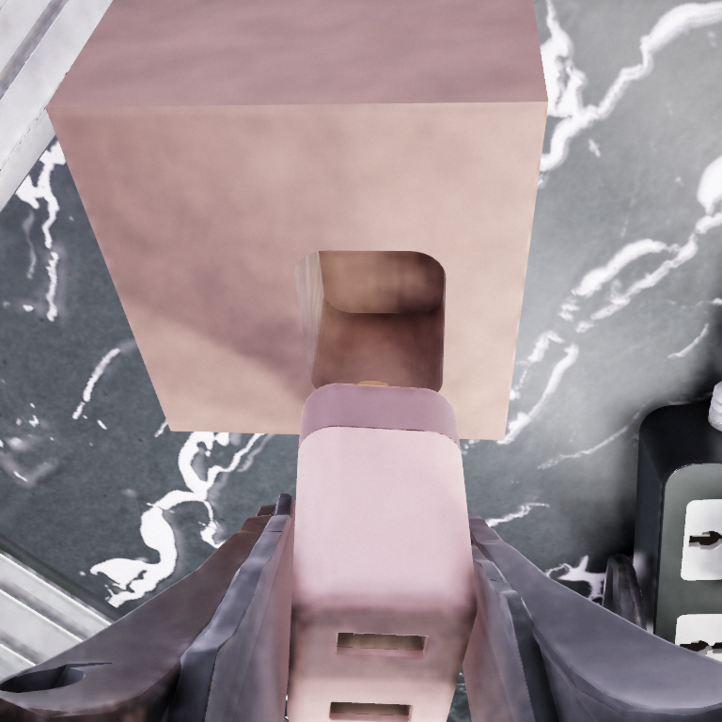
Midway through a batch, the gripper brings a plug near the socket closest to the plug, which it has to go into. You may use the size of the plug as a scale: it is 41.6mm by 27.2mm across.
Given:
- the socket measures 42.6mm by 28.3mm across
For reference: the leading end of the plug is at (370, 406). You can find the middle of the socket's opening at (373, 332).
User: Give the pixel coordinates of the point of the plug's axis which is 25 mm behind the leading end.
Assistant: (372, 497)

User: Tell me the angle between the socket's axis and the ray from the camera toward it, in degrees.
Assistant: 46.4

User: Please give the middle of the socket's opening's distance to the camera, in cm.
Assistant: 15.9 cm

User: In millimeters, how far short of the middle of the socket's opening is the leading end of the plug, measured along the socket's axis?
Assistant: 7.5 mm

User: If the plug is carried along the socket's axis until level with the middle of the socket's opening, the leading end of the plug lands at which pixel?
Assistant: (372, 379)

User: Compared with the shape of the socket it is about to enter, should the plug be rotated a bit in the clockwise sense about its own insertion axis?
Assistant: No

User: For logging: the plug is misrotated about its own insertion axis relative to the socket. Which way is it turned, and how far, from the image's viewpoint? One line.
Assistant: clockwise 7.4 degrees

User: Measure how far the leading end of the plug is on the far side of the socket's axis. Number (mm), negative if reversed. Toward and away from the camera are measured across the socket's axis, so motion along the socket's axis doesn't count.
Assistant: 14.2

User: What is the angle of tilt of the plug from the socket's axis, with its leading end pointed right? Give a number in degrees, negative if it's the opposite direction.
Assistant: -3.9

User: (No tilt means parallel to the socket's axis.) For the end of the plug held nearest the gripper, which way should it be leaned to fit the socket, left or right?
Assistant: left

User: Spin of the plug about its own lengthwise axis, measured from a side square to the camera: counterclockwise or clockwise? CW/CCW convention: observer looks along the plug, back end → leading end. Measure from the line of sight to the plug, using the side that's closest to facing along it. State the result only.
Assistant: clockwise

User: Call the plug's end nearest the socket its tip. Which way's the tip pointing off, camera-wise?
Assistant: Away from the camera.

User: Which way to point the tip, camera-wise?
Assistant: Toward the camera.
